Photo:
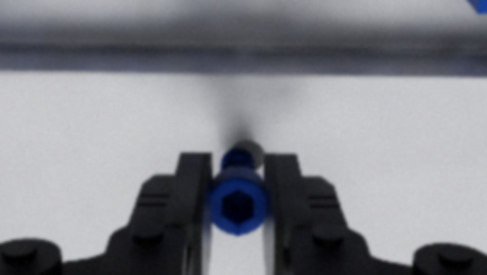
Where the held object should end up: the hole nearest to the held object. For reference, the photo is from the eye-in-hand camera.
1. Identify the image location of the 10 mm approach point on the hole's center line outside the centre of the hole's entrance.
(247, 179)
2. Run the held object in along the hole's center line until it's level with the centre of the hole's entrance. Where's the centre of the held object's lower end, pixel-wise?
(237, 156)
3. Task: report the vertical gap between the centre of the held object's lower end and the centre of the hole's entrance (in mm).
3.1 mm
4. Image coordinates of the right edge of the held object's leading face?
(254, 163)
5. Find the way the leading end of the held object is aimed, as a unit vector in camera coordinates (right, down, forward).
[-0.01, -0.16, 0.99]
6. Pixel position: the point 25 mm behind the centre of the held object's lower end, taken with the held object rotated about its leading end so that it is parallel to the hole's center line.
(237, 226)
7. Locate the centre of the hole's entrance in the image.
(246, 156)
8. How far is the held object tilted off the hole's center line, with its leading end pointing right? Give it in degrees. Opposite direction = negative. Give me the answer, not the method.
-1
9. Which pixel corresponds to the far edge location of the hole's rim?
(247, 172)
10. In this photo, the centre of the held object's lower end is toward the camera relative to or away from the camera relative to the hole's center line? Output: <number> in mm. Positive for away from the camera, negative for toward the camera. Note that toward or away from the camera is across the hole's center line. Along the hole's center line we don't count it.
0.0
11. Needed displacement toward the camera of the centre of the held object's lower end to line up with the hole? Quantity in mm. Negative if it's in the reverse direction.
0.0
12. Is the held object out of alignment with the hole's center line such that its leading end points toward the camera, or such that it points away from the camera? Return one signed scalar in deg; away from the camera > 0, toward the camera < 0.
14
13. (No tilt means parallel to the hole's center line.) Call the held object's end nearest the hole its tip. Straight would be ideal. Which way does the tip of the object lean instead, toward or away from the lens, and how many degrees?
Away from the lens, 14°
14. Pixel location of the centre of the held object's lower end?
(237, 163)
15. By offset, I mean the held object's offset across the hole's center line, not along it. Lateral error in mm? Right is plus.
-2.4 mm
